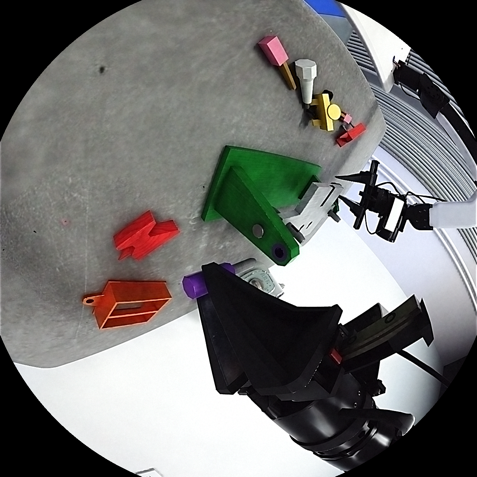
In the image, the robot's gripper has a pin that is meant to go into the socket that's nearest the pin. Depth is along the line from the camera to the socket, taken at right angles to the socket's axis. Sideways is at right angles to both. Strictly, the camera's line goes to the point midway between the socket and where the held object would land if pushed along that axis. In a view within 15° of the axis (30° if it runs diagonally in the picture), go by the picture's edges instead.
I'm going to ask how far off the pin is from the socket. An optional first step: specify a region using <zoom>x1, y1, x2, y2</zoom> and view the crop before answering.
<zoom>220, 200, 320, 300</zoom>
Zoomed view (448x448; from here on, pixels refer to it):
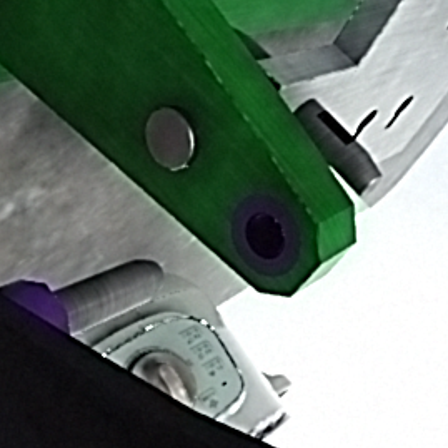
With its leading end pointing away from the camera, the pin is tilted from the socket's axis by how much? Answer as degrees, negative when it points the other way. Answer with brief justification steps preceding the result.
If it were straight, the pin would be seen about 49° from end-on
It's seen about 42° from end-on
Its rear end leans 49 - 42 = 7° closer to the camera, so its leading end points farther from the camera
Answer: 7
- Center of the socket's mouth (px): (265, 236)
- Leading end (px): (152, 275)
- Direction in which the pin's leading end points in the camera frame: [0.68, -0.17, 0.71]
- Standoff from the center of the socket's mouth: 31.4 mm
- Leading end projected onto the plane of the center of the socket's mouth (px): (254, 227)
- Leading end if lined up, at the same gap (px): (164, 285)
